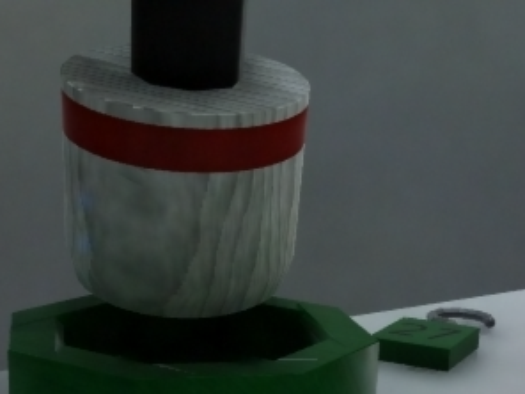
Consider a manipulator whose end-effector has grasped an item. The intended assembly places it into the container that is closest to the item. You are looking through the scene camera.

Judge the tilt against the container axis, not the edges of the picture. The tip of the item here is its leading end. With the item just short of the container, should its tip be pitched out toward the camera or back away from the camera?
Out toward the camera
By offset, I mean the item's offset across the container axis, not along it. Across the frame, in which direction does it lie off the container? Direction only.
left
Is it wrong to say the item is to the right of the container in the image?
Yes
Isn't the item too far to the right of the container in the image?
No
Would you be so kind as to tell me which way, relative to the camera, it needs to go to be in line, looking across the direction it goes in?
Toward the camera
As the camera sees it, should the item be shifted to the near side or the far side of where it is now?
the near side
